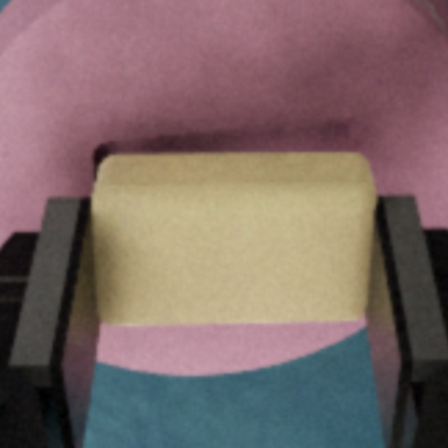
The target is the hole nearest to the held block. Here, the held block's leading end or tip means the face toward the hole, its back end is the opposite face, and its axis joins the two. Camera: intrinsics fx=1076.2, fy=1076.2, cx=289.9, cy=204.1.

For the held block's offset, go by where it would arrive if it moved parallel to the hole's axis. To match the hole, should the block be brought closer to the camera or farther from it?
Farther

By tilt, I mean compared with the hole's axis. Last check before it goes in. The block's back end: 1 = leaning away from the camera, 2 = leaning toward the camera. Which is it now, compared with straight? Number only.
2

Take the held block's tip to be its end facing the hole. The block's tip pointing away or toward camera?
away

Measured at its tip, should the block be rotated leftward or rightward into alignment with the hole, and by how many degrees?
Leftward, 6°
